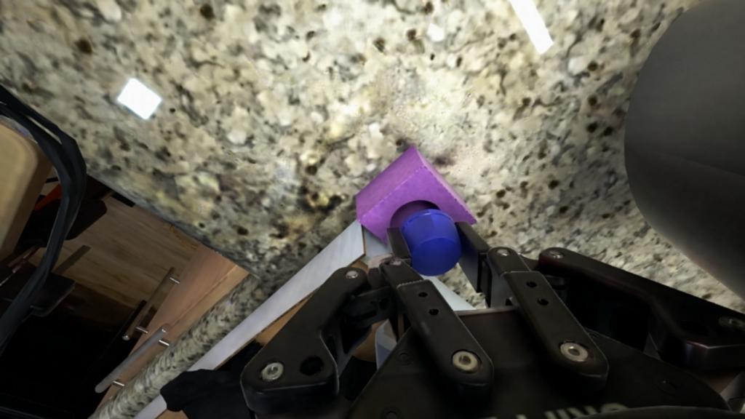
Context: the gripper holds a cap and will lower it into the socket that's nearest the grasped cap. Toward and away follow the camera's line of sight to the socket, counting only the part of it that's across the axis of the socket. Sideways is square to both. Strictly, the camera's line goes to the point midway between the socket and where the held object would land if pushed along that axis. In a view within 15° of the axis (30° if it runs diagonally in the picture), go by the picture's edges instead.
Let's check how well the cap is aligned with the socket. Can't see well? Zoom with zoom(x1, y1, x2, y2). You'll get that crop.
zoom(390, 160, 510, 280)
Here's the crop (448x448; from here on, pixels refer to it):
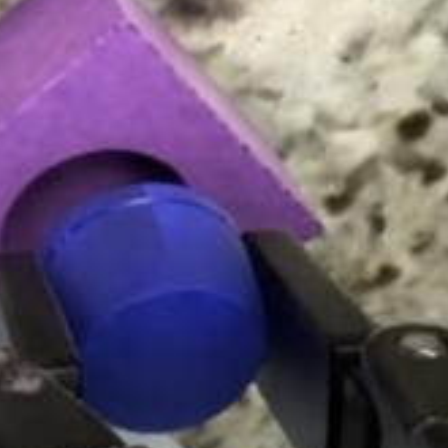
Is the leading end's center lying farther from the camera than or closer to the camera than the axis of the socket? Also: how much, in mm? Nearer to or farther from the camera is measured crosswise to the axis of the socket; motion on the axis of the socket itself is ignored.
3.1 mm closer
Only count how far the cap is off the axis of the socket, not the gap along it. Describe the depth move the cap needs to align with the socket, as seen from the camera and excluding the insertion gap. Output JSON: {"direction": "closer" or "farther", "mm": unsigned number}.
{"direction": "farther", "mm": 3.1}
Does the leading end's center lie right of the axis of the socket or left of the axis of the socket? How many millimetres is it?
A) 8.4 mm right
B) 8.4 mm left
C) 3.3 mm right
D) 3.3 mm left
C
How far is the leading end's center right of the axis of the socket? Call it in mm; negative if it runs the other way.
3.3
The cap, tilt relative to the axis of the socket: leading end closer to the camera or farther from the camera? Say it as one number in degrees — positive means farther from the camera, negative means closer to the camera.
0
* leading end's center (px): x=134, y=269
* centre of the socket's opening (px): x=99, y=236
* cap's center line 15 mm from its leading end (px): x=158, y=333
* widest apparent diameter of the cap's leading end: 215 px
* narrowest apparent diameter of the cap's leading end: 164 px
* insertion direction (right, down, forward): [-0.07, -0.52, 0.85]
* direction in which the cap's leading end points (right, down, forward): [-0.08, -0.53, 0.84]
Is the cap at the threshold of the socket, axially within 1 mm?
no
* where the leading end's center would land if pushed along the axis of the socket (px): x=114, y=215
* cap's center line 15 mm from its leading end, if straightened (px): x=158, y=333
